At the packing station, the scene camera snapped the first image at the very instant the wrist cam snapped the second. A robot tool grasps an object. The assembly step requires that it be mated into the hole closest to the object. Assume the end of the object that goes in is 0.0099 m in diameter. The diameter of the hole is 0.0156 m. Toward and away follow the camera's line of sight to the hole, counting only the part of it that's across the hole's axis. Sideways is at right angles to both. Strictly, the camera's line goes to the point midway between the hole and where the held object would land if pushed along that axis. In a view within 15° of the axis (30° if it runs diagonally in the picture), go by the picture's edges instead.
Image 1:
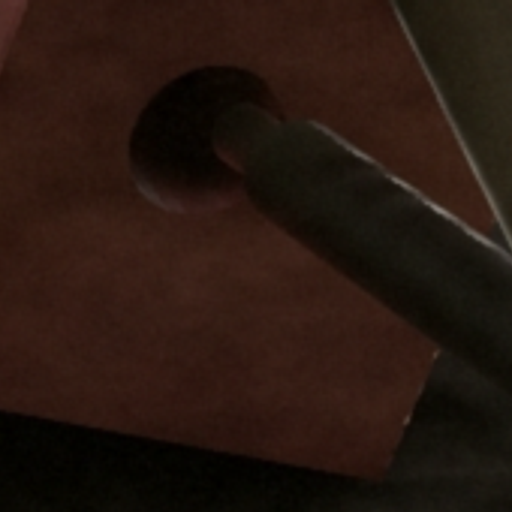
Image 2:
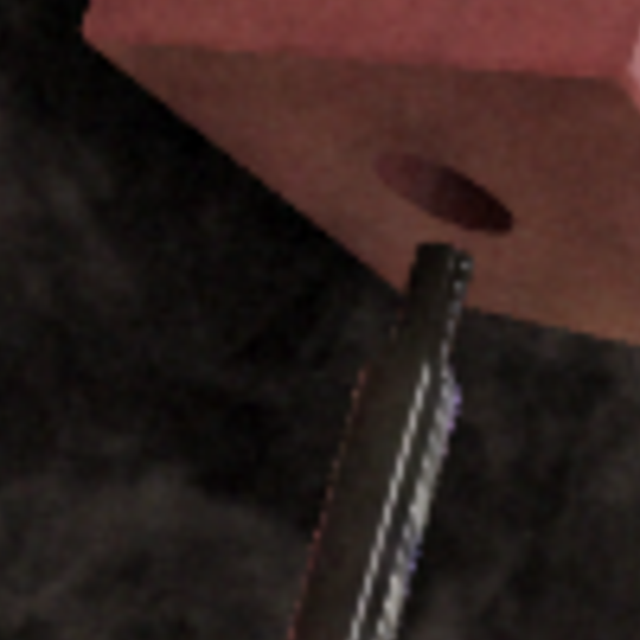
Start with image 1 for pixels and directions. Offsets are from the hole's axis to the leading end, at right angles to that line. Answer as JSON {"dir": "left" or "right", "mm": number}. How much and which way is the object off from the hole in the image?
{"dir": "right", "mm": 2.9}
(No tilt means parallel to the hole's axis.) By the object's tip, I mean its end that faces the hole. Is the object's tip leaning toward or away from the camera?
It's leaning away from the camera.
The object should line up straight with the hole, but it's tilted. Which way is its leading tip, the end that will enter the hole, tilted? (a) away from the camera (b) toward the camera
a
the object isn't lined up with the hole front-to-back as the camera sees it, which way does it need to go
back, away from the camera
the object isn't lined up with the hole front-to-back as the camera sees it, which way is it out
forward, toward the camera
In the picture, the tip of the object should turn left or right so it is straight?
right
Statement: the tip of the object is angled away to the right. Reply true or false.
false
